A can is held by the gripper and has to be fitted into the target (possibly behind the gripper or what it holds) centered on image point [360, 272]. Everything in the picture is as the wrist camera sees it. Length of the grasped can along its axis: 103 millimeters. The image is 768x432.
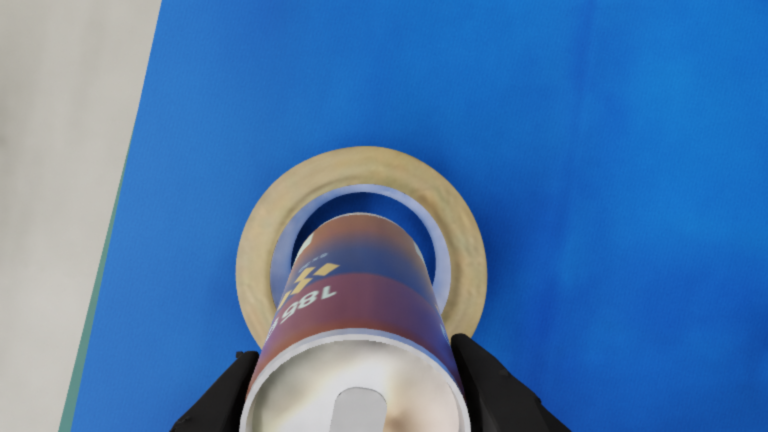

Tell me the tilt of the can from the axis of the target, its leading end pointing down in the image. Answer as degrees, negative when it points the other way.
-16

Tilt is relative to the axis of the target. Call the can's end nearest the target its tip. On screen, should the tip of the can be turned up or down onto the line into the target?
down

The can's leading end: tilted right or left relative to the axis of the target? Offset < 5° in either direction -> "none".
none

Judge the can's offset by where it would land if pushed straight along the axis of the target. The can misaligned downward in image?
No

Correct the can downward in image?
Yes
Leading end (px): (360, 272)
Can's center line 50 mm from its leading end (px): (358, 329)
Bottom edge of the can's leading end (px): (360, 329)
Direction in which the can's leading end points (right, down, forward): [-0.03, -0.26, 0.97]

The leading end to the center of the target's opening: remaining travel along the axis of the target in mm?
Unclear when looking along the axis: about 7 to 31 mm. A look from the side would help.
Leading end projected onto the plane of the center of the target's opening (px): (360, 270)
